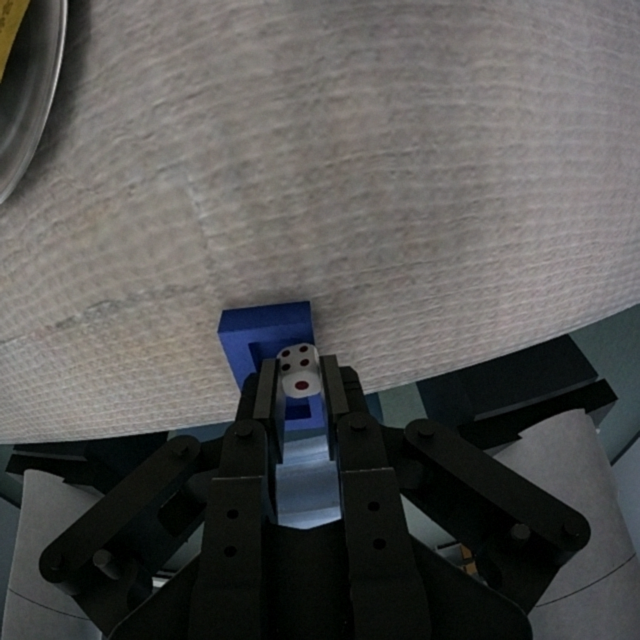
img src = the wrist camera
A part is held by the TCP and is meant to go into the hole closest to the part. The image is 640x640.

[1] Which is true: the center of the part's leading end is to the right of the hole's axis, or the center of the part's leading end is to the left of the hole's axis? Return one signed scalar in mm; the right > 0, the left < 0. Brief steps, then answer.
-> Leading end at (300, 357), hole at (276, 358)
Gap along the axis ≈ 2.8 mm
Pushed straight in, it lands at (299, 352)
Its miss has a component of 23.3 px to the right
Scale that way ≈ 2.26 px/mm
Offset = 23.3 / 2.26 = 10.3 mm
Answer: 10.3

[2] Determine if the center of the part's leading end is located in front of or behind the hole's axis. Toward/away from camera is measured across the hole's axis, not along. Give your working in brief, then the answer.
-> Leading end at (300, 357), hole at (276, 358)
Gap along the axis ≈ 2.8 mm
Pushed straight in, it lands at (299, 352)
Its miss has a component of 5.3 px toward the viewer
Scale that way ≈ 1.59 px/mm
Offset = 5.3 / 1.59 = 3.3 mm
Answer: in front

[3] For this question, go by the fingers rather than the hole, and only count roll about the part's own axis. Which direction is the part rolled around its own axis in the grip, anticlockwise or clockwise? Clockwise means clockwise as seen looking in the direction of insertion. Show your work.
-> Across its leading end, its midline runs from (282, 361) to (317, 352)
Square in the fingers, that would run from (281, 358) to (318, 355)
So it's rolled about 13° anticlockwise
Answer: anticlockwise

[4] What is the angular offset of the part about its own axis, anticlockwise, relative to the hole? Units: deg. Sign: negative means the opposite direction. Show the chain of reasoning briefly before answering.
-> Across its leading end, its midline runs from (282, 361) to (317, 352)
Matched to the hole, that would run from (281, 359) to (318, 355)
So it's rolled about 10° anticlockwise
Answer: 10

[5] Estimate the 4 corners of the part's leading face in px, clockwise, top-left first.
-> (276, 349), (312, 339), (322, 364), (288, 373)

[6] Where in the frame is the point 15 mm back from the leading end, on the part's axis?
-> (301, 383)

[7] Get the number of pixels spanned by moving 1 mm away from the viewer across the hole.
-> 1.6

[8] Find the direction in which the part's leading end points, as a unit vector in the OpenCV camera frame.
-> [-0.09, -0.62, 0.78]

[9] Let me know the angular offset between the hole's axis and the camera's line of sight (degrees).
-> 46°

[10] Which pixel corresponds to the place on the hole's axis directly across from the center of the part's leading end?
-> (276, 362)

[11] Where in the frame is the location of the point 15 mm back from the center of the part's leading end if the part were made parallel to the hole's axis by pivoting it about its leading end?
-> (301, 383)
